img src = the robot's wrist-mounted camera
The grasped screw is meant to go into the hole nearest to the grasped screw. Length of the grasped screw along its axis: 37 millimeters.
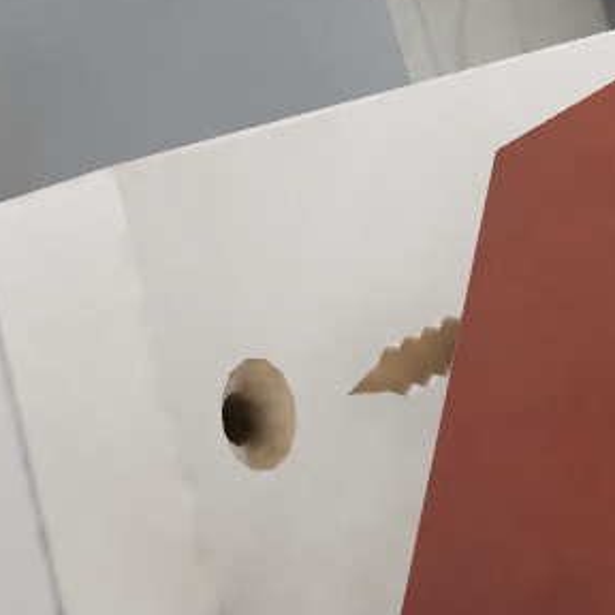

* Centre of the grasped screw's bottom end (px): (347, 394)
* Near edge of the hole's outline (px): (227, 421)
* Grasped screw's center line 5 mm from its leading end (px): (401, 368)
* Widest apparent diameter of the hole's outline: 96 px
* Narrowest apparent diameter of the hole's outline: 63 px
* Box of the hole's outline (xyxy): [227, 366, 290, 462]
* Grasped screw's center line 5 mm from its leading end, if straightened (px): (403, 382)
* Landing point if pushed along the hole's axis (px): (234, 420)

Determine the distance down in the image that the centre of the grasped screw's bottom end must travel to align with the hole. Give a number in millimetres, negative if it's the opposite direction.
-0.1

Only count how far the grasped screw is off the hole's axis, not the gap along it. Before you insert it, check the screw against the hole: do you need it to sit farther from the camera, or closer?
Farther

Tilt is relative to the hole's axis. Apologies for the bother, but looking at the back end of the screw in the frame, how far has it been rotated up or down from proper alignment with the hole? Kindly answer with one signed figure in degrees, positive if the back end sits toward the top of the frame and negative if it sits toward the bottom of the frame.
+10°

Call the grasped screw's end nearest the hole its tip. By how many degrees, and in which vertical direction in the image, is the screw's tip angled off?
10° down
